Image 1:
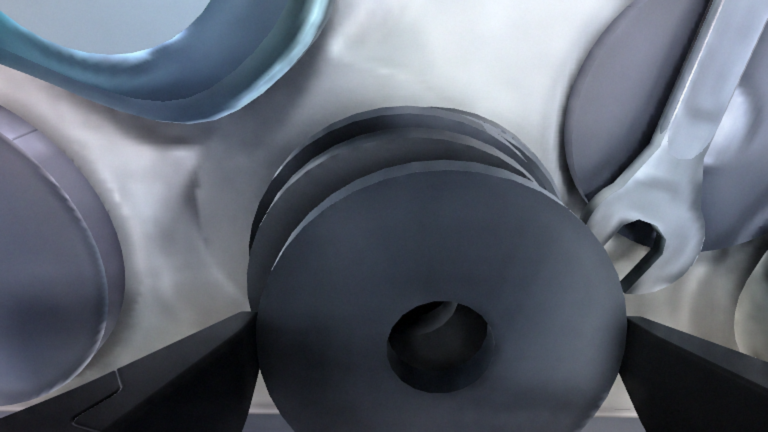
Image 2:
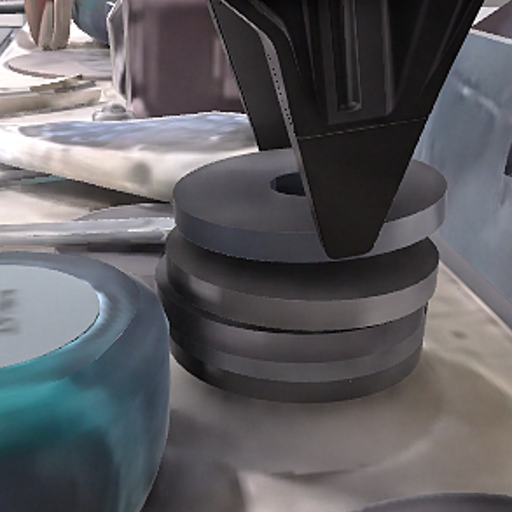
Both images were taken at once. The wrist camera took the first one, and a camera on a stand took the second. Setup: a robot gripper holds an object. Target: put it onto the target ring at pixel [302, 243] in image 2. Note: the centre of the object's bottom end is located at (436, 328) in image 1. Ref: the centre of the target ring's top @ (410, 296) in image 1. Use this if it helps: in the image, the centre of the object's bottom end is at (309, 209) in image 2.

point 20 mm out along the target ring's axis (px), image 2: (306, 172)

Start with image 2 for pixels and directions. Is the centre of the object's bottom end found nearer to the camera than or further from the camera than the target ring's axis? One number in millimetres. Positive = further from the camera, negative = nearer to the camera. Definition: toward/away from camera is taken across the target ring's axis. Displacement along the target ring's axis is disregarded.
+6

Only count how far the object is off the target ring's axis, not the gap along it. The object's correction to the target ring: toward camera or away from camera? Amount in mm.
Toward camera, 6 mm.

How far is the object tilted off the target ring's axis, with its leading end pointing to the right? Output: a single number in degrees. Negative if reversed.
+4.6

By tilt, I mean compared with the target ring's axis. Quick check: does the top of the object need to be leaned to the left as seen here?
No.

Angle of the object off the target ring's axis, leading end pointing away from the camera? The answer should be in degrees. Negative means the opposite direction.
+1.1
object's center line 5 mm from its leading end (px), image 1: (439, 341)
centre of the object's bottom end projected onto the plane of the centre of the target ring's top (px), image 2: (308, 236)
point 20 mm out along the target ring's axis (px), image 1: (415, 354)
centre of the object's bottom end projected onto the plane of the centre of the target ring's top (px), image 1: (433, 307)
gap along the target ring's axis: 8 mm
